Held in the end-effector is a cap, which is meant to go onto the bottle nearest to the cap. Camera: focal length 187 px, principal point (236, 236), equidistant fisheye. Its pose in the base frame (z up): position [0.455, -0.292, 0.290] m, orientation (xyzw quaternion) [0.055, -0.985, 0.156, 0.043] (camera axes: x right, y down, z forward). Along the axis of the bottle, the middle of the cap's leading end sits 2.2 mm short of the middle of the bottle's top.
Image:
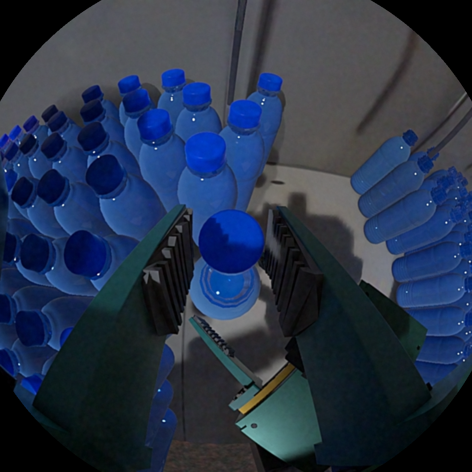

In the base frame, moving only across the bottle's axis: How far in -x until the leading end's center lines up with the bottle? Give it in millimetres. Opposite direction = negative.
1
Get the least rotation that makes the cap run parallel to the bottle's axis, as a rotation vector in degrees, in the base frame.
[5, -4, 0]
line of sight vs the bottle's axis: 6.2 degrees
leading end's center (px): (231, 245)
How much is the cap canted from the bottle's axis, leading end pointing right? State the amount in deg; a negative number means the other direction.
4.0
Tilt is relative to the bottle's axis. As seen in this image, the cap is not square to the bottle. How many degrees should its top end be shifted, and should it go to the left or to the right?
4.0 degrees, to the right
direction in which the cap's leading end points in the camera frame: [-0.03, 0.23, 0.97]
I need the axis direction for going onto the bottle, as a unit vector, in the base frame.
[0.00, 0.00, -1.00]
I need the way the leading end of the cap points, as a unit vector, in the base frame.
[-0.06, -0.08, -0.99]
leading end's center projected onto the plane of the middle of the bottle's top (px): (230, 246)
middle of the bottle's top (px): (229, 277)
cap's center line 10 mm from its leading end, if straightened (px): (232, 239)
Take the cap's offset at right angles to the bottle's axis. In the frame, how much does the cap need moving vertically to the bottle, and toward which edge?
15 mm, toward the bottom edge
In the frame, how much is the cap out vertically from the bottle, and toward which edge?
15 mm, toward the top edge
